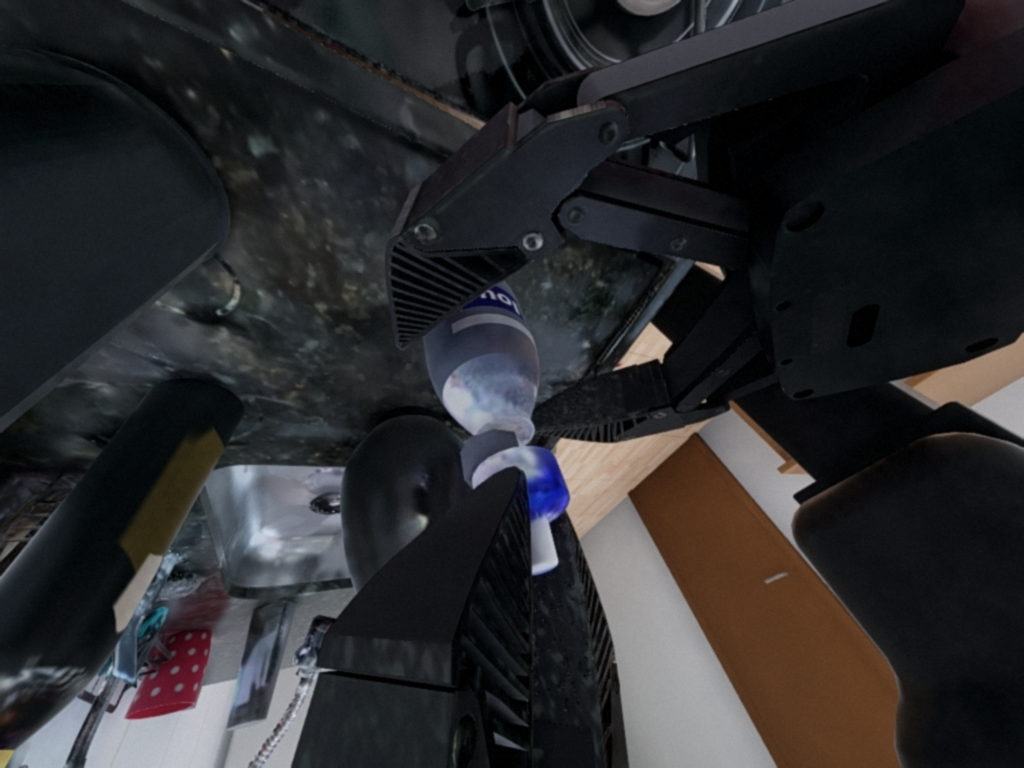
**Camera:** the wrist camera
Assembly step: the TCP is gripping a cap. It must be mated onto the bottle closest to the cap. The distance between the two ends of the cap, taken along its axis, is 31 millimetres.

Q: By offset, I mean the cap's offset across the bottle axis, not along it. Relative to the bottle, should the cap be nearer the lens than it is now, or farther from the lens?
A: Farther
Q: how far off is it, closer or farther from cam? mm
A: closer, 7.4 mm
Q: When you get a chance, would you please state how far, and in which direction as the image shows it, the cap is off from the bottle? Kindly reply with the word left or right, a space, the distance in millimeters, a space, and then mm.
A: right 6.1 mm
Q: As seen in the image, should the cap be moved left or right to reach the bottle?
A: Left
